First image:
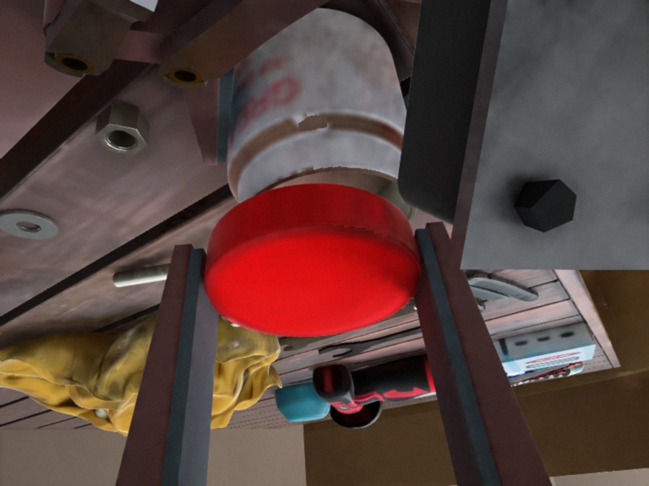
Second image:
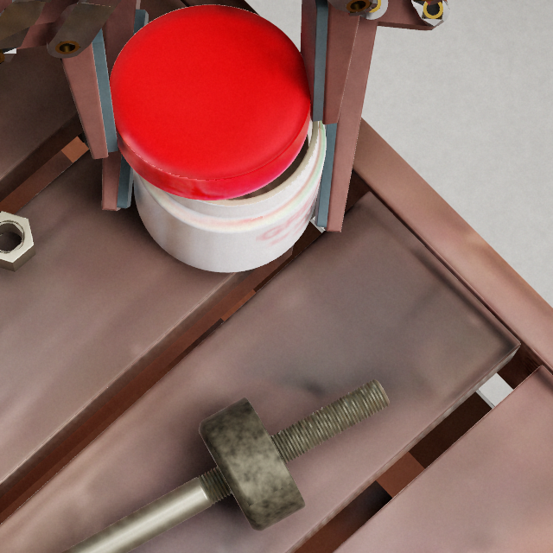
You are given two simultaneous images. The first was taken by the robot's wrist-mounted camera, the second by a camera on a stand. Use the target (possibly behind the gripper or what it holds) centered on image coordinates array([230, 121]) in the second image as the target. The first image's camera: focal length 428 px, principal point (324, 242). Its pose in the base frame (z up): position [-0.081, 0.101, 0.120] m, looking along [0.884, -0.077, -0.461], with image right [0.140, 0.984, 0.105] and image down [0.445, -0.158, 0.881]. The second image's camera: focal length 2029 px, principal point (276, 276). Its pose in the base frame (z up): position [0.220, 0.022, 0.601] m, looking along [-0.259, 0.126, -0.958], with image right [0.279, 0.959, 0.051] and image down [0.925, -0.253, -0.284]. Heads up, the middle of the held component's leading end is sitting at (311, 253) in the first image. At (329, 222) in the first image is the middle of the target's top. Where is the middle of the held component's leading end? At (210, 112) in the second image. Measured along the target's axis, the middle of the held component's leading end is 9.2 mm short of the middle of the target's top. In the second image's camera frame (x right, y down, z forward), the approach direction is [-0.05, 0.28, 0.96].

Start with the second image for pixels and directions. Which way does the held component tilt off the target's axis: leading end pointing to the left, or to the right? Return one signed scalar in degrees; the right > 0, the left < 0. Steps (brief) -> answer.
Leading end at (210, 112)
10 mm back along its center line: (209, 94)
If it were straight, that would be at (211, 99)
The difference has a component of 2.1 px to the left
At about 3.62 px/mm, that's 2.1 / 3.62 = 0.6 mm
Its rear end leans asin(0.6 / 10) = 3° that way, so its leading end points to the right
Final answer: +3
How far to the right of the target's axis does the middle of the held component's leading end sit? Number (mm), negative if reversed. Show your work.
Leading end at (210, 112), target at (230, 121)
Gap along the axis ≈ 9.2 mm
Pushed straight on, it lands at (210, 124)
Its miss has a component of 20.2 px to the left
Scale that way ≈ 3.51 px/mm
Offset = 20.2 / 3.51 = 5.8 mm
Final answer: -5.8
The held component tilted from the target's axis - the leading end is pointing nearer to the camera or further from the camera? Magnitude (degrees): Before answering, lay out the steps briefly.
If it were straight, the held component would be seen about 21° from end-on
It's seen about 29° from end-on
Its rear end leans 29 - 21 = 8° further from the camera, so its leading end points nearer to the camera
Final answer: nearer, 8°
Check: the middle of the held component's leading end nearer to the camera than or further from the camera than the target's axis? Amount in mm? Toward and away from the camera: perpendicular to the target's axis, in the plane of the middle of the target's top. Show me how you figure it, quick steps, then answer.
The second image: leading end at (210, 112), target at (230, 121)
The first image: leading end at (311, 253), target at (329, 222)
Let g be the gap along the axis, d the offset away from the second image's camera, and s the offset to the right in the second image
s ≈ -5.7 mm
In the second image it looks 2.0 mm out along the axis: 0.36 g + 0.93 d + 0.01 s = 2.0
In the first image it looks 7.8 mm out along the axis: 0.87 g - 0.48 d + 0.13 s = 7.8
Solving: g = 9.1 mm, d = -1.3 mm
Final answer: nearer, 1.3 mm
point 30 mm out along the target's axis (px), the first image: (342, 323)
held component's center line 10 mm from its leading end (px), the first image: (314, 284)
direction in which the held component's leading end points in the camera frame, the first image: [-0.08, -0.80, 0.59]
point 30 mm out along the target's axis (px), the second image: (233, 82)
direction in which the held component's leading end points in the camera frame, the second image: [0.00, 0.42, 0.91]
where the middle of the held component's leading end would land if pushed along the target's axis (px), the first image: (309, 224)
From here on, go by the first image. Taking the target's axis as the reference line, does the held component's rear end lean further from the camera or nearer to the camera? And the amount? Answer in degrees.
nearer, 9°
